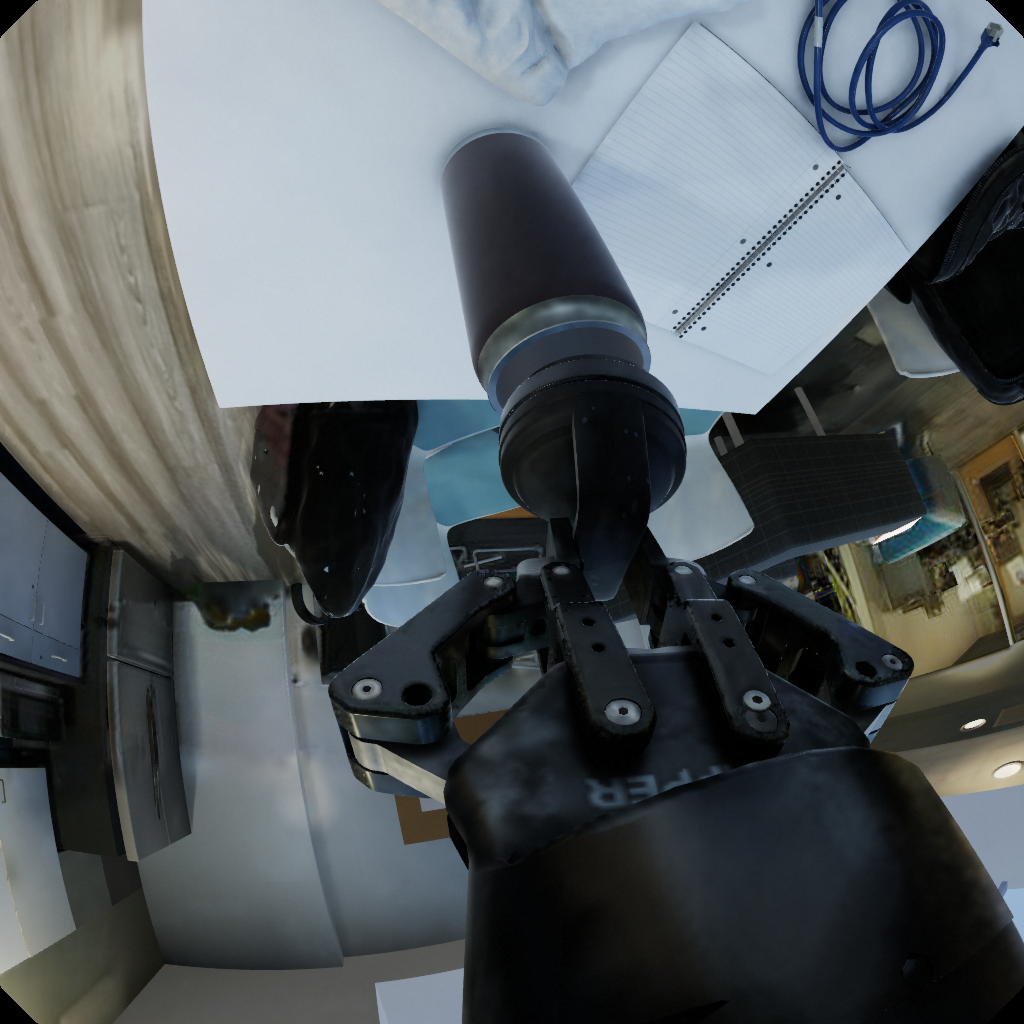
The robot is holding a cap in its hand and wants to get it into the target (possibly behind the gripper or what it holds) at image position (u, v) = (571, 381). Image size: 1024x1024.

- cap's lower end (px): (590, 418)
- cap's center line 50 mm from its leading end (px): (596, 511)
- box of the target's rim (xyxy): [496, 327, 643, 424]
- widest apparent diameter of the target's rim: 151 px
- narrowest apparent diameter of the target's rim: 90 px
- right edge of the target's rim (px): (644, 359)
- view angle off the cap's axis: 43 deg
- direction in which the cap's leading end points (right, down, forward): [0.06, -0.81, 0.58]
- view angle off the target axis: 54 deg
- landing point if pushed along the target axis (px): (577, 380)
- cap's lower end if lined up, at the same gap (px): (583, 419)
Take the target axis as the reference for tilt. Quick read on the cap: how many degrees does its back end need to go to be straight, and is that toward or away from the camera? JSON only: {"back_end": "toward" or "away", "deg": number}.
{"back_end": "away", "deg": 16}
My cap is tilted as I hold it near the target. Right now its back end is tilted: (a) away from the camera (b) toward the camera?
b
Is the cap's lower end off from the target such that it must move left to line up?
yes
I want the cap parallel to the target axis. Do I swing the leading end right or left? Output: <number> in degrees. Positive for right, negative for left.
-9
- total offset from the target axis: 3 mm
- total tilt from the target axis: 18 deg
